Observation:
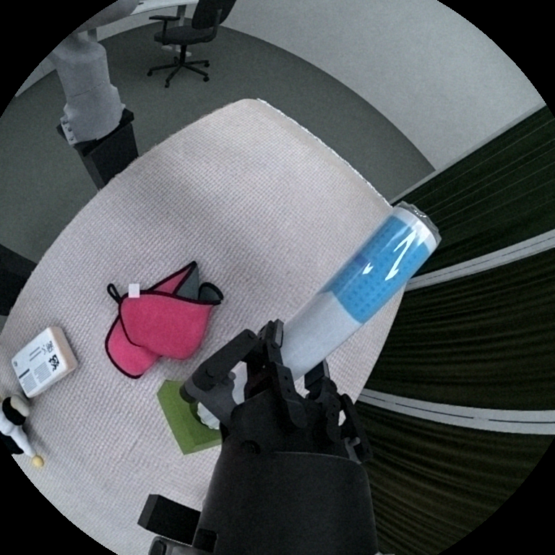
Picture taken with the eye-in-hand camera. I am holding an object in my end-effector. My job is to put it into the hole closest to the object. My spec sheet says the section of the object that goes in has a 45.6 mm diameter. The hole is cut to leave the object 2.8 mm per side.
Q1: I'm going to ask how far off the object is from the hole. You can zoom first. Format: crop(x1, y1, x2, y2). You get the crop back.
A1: crop(150, 310, 330, 490)
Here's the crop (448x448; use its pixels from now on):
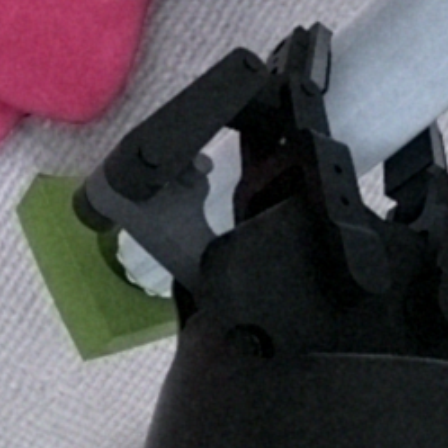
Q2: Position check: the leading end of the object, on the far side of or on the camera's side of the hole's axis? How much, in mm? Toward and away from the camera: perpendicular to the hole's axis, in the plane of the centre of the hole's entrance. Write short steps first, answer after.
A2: Leading end at (157, 257), hole at (142, 250)
Gap along the axis ≈ 5.0 mm
Pushed straight in, it lands at (152, 262)
Its miss has a component of 1.9 px towards the camera
Scale that way ≈ 1.33 px/mm
Offset = 1.9 / 1.33 = 1.4 mm
Final answer: 1.4 mm to the camera's side
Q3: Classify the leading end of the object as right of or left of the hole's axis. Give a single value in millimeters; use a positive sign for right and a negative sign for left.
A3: +7.9
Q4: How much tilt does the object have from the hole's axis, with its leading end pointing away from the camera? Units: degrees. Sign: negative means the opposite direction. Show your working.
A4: If it were straight, the object would be seen about 45° from end-on
It's seen about 36° from end-on
Its rear end leans 45 - 36 = 9° towards the camera, so its leading end points away from the camera
Final answer: +9
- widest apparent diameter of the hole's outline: 101 px
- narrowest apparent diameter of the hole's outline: 68 px
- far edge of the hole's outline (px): (165, 228)
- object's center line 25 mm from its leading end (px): (181, 239)
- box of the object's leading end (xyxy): [117, 219, 195, 297]
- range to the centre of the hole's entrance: 29.8 cm
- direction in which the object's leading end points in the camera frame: [-0.64, 0.71, 0.29]
